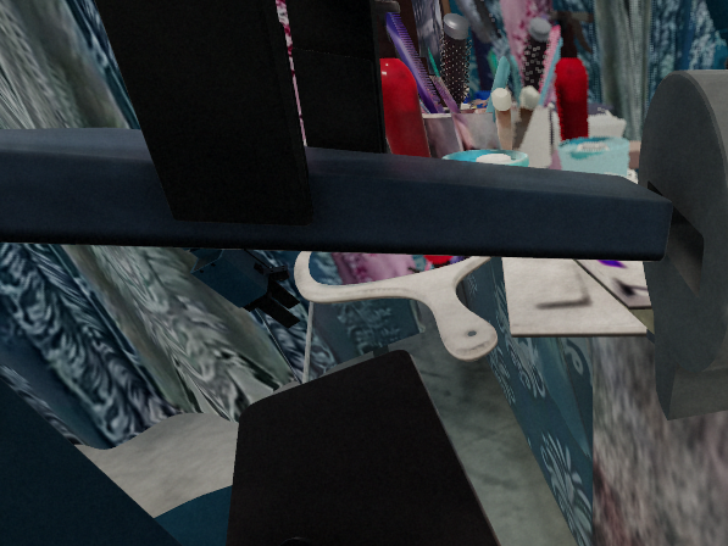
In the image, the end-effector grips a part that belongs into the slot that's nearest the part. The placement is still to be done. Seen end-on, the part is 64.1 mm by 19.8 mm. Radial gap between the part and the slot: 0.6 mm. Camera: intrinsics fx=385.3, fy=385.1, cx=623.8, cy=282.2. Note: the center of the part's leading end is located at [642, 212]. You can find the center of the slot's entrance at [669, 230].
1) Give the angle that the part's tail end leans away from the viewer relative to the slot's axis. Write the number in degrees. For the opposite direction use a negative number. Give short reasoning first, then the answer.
If it were straight, the part would be seen about 77° from end-on
It's seen about 71° from end-on
Its tail end leans 77 - 71 = 6° toward the viewer, so its leading end points away from the viewer
Answer: -6
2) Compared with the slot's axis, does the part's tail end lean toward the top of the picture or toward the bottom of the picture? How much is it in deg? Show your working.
Leading end at [642, 212]
50 mm back along its center line: [507, 203]
If it were straight, that would be at [509, 222]
The difference has a component of 19.0 px toward the top of the picture
At about 2.86 px/mm, that's 19.0 / 2.86 = 6.6 mm
Its tail end leans asin(6.6 / 50) = 8° that way, so its leading end points toward the bottom of the picture
Answer: 8° up
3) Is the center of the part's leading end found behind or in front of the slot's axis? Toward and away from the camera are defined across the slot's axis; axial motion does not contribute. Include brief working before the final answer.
Leading end at [642, 212], slot at [669, 230]
Gap along the axis ≈ 7.5 mm
Pushed straight in, it lands at [661, 210]
Its miss has a component of 6.2 px away from the viewer
Scale that way ≈ 0.75 px/mm
Offset = 6.2 / 0.75 = 8.3 mm
Answer: behind
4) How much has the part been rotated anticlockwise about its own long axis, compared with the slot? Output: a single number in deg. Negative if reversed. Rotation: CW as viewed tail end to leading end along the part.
7
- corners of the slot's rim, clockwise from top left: [647, 179], [704, 237], [698, 300], [646, 225]
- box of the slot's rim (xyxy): [646, 179, 704, 300]
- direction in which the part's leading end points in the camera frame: [0.96, 0.01, 0.29]
